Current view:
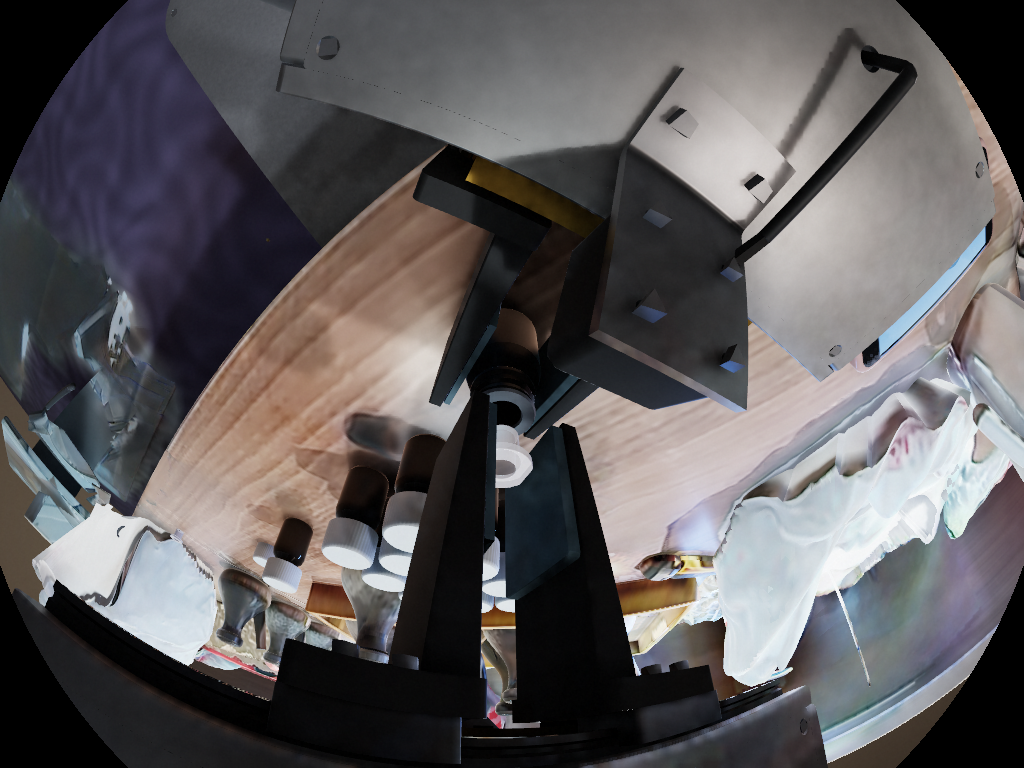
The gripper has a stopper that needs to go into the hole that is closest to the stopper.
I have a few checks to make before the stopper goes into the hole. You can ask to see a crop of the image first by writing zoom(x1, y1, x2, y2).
zoom(440, 380, 550, 490)
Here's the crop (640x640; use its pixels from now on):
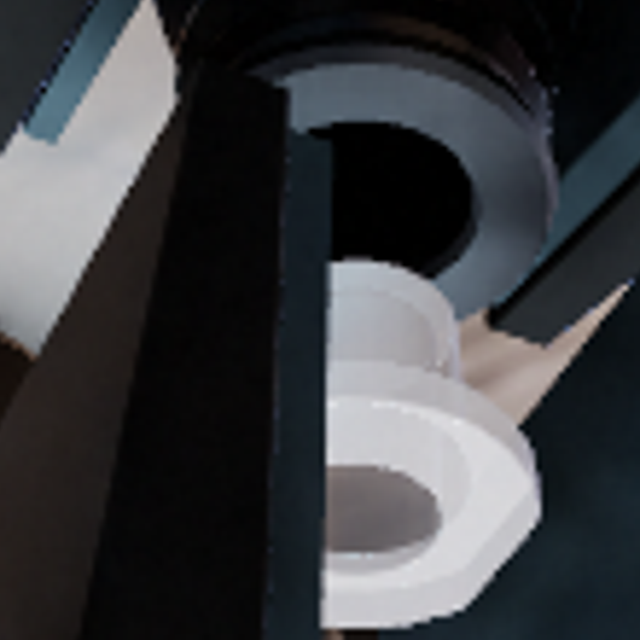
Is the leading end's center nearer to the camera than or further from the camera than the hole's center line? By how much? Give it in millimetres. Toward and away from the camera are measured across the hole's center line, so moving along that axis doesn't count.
6.0 mm further
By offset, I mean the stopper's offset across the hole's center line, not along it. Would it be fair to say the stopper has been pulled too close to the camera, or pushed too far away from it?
pushed
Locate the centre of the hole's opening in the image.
(363, 210)
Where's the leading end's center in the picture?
(357, 330)
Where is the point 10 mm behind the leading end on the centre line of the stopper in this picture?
(355, 482)
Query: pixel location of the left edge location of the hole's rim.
(251, 208)
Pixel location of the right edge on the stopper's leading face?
(458, 331)
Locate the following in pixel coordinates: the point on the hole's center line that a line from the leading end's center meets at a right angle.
(362, 243)
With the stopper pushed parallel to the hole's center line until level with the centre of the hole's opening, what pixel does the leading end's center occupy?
(357, 297)
